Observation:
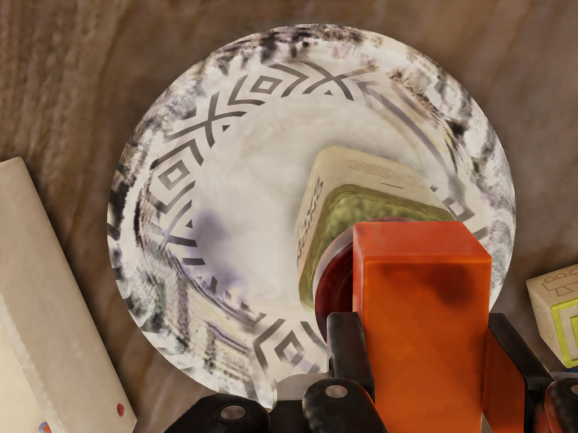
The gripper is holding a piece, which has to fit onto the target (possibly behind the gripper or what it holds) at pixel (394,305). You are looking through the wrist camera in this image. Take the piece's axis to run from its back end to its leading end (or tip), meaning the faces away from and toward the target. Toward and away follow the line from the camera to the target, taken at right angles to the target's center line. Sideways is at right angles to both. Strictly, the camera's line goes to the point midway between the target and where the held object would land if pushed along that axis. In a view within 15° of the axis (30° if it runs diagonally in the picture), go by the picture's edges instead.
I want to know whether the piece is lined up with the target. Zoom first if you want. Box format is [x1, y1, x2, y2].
[220, 83, 570, 433]
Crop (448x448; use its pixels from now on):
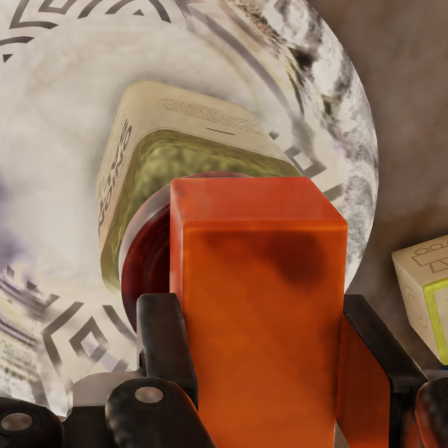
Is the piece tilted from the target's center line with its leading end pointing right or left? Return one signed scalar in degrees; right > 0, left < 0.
0
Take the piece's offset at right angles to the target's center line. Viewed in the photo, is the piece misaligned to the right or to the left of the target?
Right
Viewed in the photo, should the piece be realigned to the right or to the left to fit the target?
Left
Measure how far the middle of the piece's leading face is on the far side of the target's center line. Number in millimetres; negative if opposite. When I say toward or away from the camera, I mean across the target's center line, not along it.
+6
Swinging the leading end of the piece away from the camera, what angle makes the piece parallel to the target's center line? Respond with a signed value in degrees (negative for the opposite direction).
0
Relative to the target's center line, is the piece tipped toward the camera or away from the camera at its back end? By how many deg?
0°
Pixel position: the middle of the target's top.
(223, 285)
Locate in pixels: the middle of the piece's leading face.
(236, 310)
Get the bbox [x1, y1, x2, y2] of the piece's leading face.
[167, 175, 310, 434]
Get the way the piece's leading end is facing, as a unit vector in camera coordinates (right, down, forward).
[0.01, -0.27, 0.96]
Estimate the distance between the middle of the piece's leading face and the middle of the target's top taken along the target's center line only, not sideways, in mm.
1 mm
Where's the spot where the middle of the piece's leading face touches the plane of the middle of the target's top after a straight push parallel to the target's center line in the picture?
(235, 308)
